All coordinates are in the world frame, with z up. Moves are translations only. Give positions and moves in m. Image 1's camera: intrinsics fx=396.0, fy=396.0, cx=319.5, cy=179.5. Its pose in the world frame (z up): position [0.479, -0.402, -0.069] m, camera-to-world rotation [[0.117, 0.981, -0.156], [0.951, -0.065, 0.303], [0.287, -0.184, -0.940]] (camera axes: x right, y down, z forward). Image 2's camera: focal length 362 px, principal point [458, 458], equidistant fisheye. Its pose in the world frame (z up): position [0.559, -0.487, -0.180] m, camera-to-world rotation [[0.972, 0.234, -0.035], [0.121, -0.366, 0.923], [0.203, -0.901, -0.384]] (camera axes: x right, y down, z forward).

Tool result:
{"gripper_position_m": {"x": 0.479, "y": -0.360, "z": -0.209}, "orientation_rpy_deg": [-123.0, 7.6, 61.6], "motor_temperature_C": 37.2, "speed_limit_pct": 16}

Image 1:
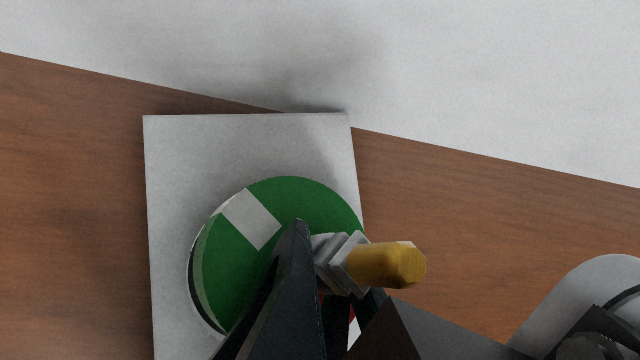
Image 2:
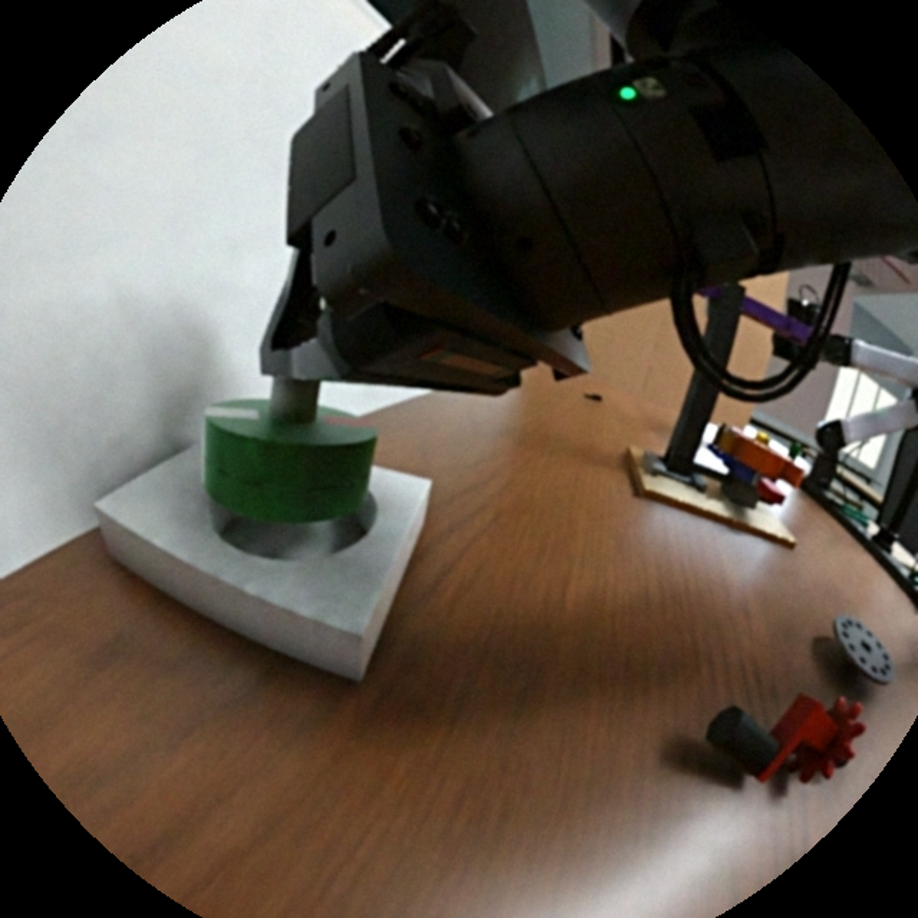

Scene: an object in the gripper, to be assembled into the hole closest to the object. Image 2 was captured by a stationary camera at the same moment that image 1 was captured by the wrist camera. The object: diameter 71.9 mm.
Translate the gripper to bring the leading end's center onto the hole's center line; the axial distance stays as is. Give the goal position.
{"x": 0.483, "y": -0.361, "z": -0.209}
